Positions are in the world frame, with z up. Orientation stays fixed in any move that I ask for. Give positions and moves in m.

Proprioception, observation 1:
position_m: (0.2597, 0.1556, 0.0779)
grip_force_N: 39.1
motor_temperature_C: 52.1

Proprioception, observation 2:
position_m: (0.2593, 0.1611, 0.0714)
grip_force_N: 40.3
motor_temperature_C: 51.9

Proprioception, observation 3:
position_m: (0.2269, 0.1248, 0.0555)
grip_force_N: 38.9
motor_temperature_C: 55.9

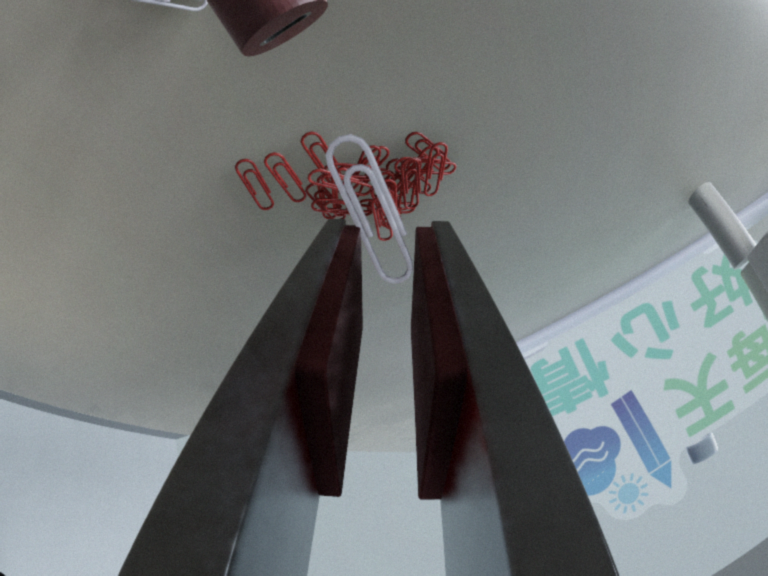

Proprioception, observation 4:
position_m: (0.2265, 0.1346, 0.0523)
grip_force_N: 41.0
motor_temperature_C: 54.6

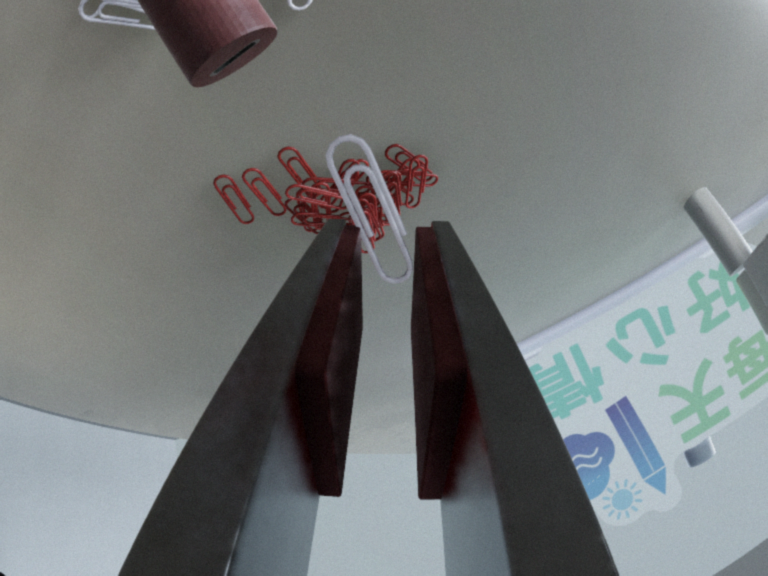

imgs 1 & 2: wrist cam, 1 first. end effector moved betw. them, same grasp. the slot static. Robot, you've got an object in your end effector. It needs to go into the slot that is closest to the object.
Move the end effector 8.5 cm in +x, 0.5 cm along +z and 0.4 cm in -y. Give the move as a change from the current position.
(0.0850, -0.0040, 0.0050)
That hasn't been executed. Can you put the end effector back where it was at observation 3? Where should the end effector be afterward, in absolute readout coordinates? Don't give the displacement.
(0.2269, 0.1248, 0.0555)
